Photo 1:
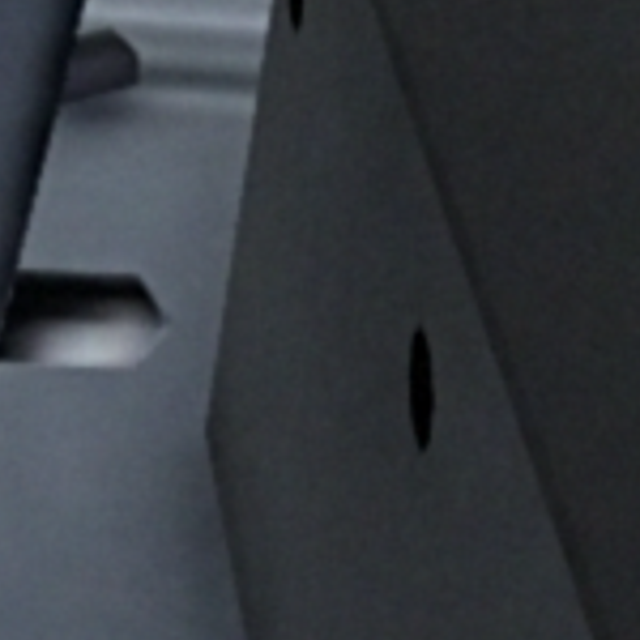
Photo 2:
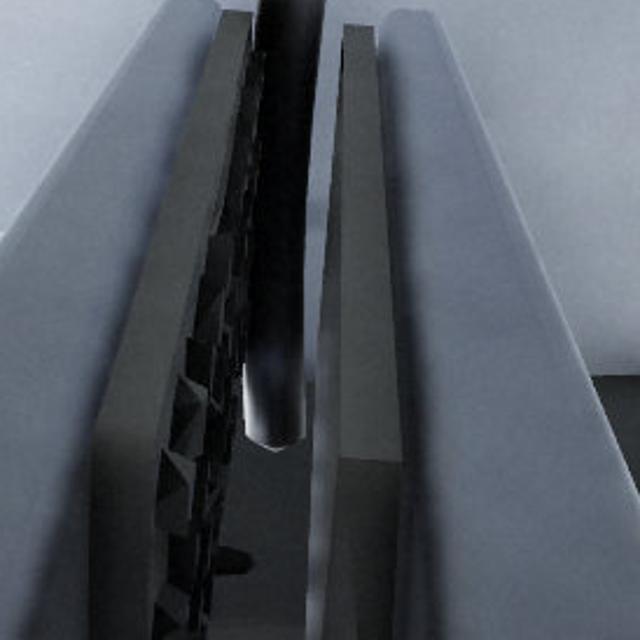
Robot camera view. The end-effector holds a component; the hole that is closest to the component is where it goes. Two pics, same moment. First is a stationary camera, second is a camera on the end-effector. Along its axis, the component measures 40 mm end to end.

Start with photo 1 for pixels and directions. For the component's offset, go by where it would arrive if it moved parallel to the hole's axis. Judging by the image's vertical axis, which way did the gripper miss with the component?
Up

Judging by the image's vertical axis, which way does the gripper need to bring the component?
Down

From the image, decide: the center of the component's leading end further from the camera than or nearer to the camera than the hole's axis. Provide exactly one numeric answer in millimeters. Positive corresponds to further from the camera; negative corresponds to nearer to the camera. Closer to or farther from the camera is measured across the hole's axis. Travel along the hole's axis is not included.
4

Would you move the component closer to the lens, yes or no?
Yes
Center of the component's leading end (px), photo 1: (174, 324)
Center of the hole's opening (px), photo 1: (421, 388)
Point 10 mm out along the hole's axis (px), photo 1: (162, 379)
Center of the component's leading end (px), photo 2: (273, 452)
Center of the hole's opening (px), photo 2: (216, 560)
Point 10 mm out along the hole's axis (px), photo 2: (217, 442)
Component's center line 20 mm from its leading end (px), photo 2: (284, 198)
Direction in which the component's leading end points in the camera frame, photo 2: [-0.05, 0.94, 0.34]
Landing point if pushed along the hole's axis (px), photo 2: (270, 559)
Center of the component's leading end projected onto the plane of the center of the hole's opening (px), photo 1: (406, 334)

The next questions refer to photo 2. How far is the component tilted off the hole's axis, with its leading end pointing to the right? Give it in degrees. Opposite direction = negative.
-1

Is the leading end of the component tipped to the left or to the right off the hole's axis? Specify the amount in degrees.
1 degree left
